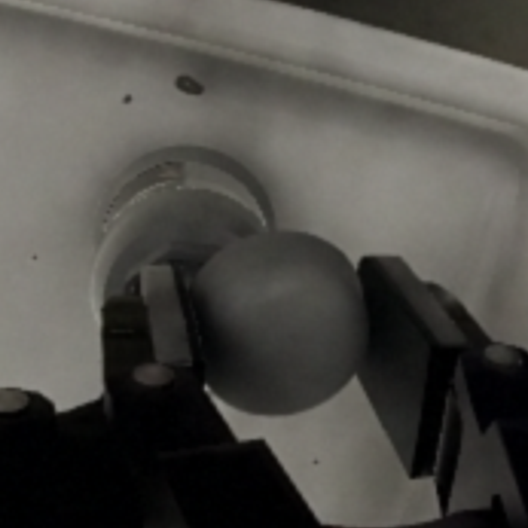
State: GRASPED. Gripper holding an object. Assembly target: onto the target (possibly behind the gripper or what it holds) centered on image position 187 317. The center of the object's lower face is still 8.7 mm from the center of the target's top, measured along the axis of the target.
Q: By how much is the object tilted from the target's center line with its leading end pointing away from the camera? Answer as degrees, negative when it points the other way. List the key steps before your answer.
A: If it were straight, the object would be seen about 18° from end-on
It's seen about 33° from end-on
Its tail end leans 33 - 18 = 15° further from the camera, so its leading end points nearer to the camera
=> -15

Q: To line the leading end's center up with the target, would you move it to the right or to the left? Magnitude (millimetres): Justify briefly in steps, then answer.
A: Leading end at (273, 313), target at (187, 317)
Gap along the axis ≈ 8.7 mm
Pushed straight on, it lands at (268, 299)
Its miss has a component of 83.6 px to the right
Scale that way ≈ 5.68 px/mm
Offset = 83.6 / 5.68 = 14.7 mm
=> 14.7 mm left
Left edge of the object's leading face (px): (182, 332)
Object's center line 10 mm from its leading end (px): (284, 346)
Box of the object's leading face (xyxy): [181, 230, 362, 389]
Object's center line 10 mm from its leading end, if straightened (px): (279, 332)
